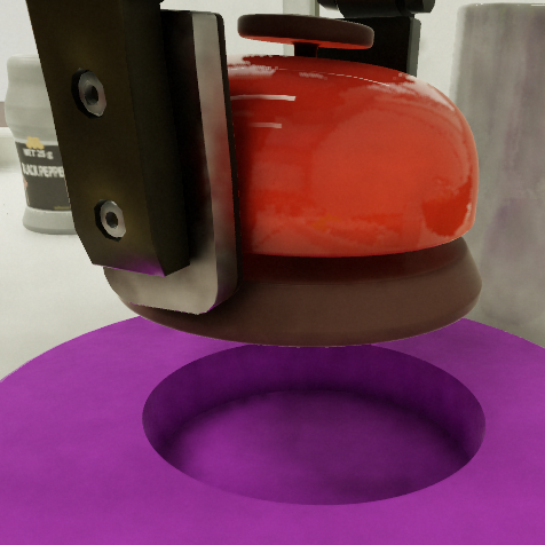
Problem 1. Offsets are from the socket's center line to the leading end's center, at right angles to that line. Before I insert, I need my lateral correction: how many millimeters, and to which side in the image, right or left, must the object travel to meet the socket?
3.4 mm, right
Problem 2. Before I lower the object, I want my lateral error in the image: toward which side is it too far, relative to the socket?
The left.
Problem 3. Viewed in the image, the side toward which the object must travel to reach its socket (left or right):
Right
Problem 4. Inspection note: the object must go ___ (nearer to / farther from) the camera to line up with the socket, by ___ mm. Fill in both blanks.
Nearer to, 5.1 mm
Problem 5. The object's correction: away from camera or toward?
Toward the camera.
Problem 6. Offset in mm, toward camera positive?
-5.1 mm
